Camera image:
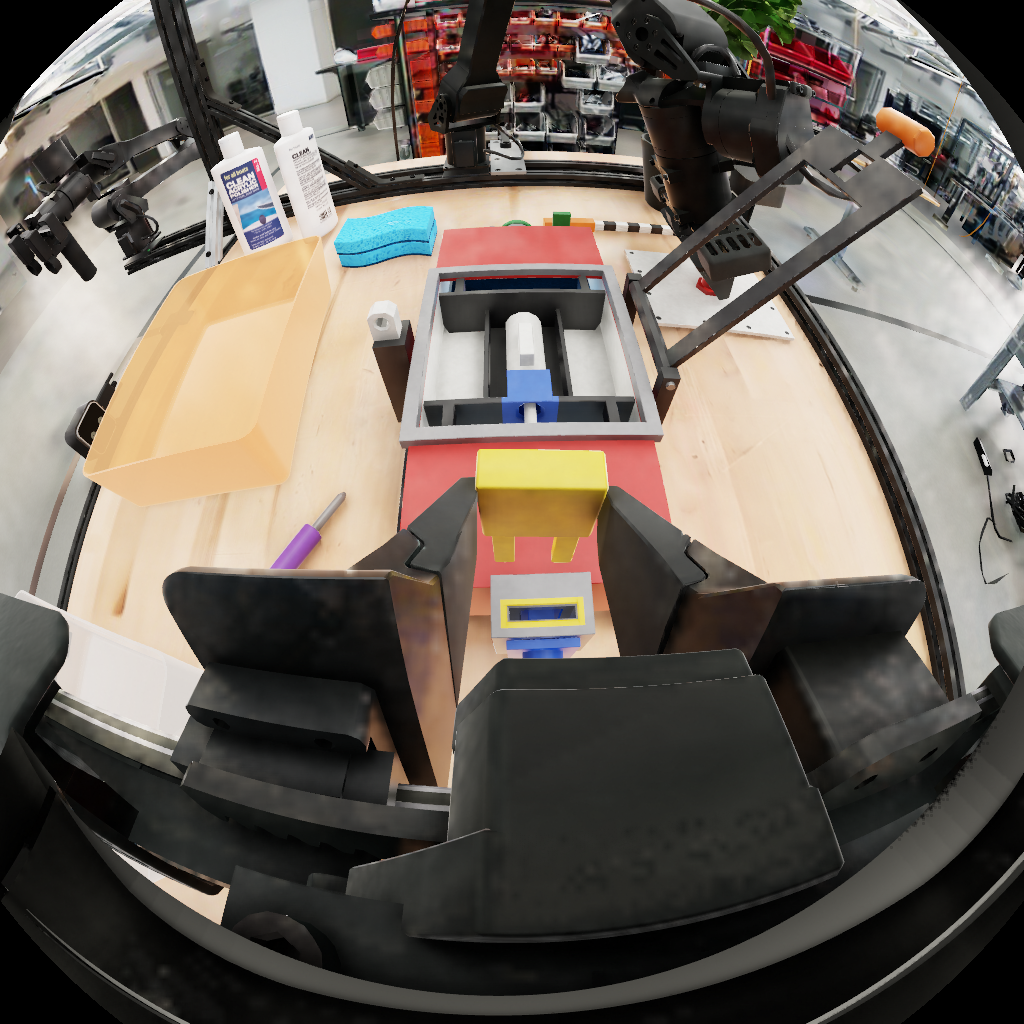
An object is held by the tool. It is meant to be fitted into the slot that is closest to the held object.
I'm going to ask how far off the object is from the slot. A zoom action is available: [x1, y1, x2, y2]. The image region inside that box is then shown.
[390, 390, 630, 630]
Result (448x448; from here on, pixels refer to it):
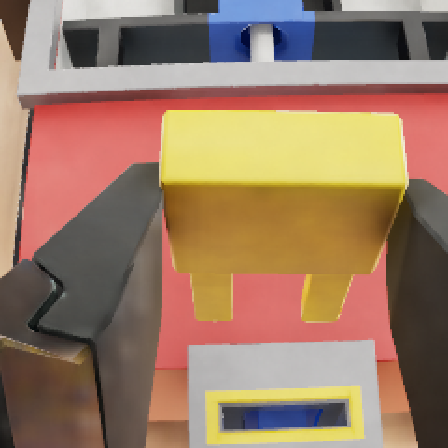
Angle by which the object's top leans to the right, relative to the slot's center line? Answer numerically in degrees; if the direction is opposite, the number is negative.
0
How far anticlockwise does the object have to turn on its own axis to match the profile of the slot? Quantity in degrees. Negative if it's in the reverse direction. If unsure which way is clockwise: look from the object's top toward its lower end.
+2
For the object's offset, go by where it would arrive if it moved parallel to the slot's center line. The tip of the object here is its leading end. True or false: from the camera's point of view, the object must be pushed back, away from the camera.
False
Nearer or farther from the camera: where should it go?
nearer
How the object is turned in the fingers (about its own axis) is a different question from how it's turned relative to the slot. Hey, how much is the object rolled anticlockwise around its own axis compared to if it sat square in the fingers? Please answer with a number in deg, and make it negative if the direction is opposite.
0
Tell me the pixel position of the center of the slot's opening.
(284, 415)
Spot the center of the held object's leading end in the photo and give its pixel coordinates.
(266, 318)
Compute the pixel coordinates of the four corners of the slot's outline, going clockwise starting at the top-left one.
(219, 402), (349, 397), (351, 427), (219, 432)
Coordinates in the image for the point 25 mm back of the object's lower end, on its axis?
(271, 264)
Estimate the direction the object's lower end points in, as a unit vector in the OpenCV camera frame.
[0.01, 0.44, 0.90]
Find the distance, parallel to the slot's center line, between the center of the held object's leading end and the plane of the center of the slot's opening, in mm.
Unclear from nearly end-on: roughly 13 to 32 mm. A side view would settle it.
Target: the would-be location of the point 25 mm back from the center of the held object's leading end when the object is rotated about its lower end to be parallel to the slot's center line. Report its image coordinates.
(270, 263)
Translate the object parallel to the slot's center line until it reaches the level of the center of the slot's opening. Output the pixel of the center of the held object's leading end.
(262, 365)
